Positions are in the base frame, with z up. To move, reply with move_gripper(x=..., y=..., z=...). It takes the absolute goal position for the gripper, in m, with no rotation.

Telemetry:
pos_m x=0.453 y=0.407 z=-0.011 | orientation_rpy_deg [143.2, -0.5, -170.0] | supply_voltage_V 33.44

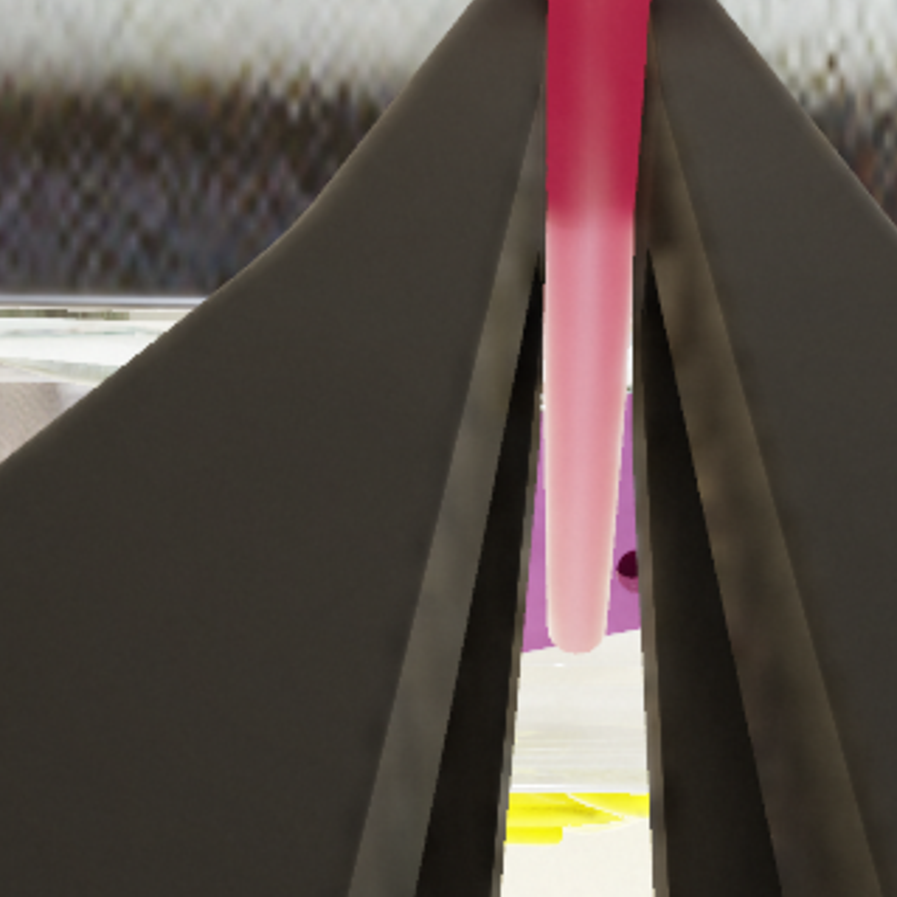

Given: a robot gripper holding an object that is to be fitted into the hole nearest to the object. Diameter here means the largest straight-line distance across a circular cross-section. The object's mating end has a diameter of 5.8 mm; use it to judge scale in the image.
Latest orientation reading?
[143.2, -0.5, -170.0]
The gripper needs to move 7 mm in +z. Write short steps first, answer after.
Now at x=0.453 y=0.407 z=-0.011
Move by x=0.000 y=0.000 z=0.007
x: 0.453 + 0.000 = 0.453
y: 0.407 + 0.000 = 0.407
z: -0.011 + 0.007 = -0.004
So: move_gripper(x=0.453, y=0.407, z=-0.004)
